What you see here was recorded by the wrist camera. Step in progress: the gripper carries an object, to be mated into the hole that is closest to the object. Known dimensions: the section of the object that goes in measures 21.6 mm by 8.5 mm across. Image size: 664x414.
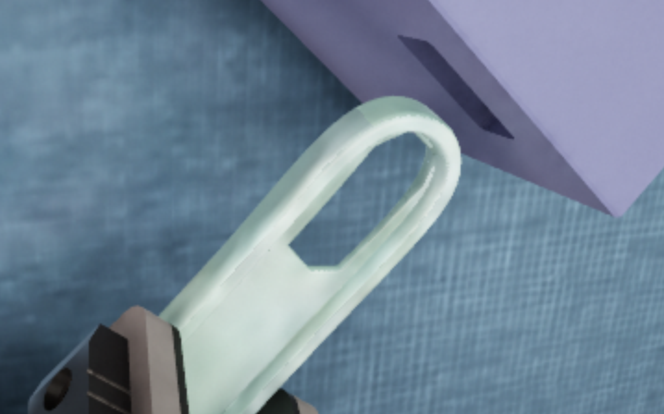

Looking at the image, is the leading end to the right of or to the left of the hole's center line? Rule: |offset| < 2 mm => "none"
none
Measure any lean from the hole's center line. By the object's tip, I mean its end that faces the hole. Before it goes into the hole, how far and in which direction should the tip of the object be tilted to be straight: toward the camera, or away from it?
12.8° away from the camera
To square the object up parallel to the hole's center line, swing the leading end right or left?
Left
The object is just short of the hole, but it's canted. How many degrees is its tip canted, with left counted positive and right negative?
-2.4°
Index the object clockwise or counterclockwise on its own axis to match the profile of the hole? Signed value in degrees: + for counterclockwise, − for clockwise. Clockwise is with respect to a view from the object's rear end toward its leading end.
0.0
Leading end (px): [436, 114]
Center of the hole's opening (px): [456, 88]
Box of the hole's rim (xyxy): [393, 33, 518, 142]
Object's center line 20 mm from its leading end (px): [342, 219]
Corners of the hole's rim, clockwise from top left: [393, 33], [430, 42], [518, 142], [480, 128]
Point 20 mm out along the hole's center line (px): [365, 198]
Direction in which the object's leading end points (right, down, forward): [0.62, -0.72, -0.31]
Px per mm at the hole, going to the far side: 1.8
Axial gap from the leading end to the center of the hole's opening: 4.6 mm
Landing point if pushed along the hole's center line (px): [457, 89]
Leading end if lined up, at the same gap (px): [435, 113]
